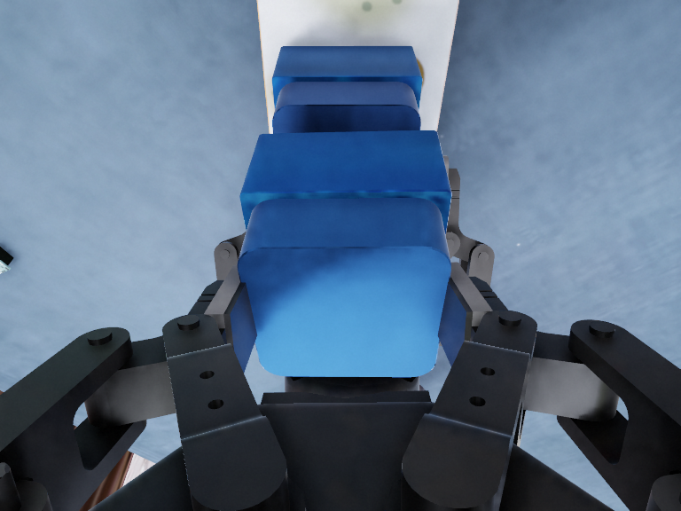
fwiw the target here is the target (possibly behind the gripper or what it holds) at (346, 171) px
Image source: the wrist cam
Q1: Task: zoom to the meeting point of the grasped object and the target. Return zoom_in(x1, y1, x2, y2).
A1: zoom_in(120, 0, 500, 380)
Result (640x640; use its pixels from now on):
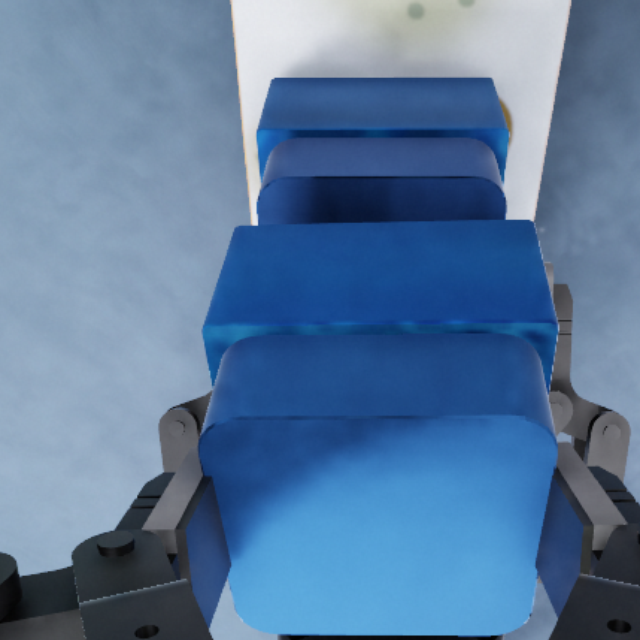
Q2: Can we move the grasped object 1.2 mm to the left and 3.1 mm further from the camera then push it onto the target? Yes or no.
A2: No. That move goes the wrong way. Shift the grasped object 1.2 mm to the left and 3.1 mm nearer to the camera. Then guide it straight on.
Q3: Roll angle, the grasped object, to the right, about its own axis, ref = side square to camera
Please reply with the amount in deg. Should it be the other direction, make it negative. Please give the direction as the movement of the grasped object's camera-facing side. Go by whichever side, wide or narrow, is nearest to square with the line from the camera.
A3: -3
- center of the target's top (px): (381, 288)
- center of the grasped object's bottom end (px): (386, 346)
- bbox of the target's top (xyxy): [251, 175, 511, 381]
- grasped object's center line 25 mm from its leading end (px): (384, 416)
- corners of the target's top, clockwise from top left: (251, 176), (511, 175), (489, 381), (273, 381)
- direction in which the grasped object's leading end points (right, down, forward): [0.03, -0.67, 0.74]
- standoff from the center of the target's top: 20.7 mm
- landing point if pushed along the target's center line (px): (385, 299)
